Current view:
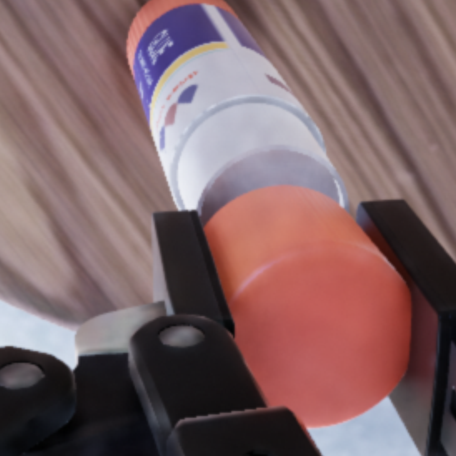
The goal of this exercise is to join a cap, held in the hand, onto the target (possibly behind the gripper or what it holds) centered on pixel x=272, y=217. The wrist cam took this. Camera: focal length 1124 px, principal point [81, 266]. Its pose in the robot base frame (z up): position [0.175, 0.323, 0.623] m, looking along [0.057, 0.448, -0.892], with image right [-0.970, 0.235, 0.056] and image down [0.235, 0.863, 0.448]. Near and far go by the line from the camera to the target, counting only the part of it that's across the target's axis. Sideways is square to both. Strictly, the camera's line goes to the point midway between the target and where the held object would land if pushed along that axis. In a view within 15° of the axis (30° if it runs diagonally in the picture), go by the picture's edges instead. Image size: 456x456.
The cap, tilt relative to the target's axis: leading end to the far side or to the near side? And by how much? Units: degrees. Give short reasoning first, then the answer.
Leading end at [277, 270]
20 mm back along its center line: [308, 324]
If it were straight, that would be at [308, 337]
The difference has a component of 11.8 px to the near side
At about 6.32 px/mm, that's 11.8 / 6.32 = 1.9 mm
Its tail end leans asin(1.9 / 20) = 5° that way, so its leading end points to the far side
So: 5° to the far side
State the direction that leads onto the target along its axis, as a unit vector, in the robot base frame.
[0.00, 0.00, -1.00]
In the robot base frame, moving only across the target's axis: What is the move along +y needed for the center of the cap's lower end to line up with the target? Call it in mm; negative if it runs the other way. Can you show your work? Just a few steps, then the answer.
Move right ≈ 2.8 mm, along [-0.97, -0.24, 0.00]
Move to the far side ≈ -5.2 mm, along [-0.24, 0.97, 0.00]
y: 2.8 × -0.24 + -5.2 × 0.97 = -5.7 mm
So: -5.7
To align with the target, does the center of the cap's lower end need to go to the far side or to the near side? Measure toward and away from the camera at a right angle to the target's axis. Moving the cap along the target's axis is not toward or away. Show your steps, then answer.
Leading end at [277, 270], target at [272, 217]
Gap along the axis ≈ 6.2 mm
Pushed straight on, it lands at [268, 252]
Its miss has a component of 29.8 px to the far side
Scale that way ≈ 5.75 px/mm
Offset = 29.8 / 5.75 = 5.2 mm
So: Near side
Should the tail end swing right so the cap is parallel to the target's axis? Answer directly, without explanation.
No
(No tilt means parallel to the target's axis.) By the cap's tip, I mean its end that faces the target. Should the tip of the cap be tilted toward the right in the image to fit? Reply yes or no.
yes
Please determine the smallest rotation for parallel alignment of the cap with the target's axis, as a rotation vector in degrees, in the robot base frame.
[-6, 1, 0]
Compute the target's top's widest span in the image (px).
158
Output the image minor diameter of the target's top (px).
138
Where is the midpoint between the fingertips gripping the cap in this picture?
[275, 264]
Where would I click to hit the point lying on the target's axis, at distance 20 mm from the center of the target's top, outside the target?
[302, 277]
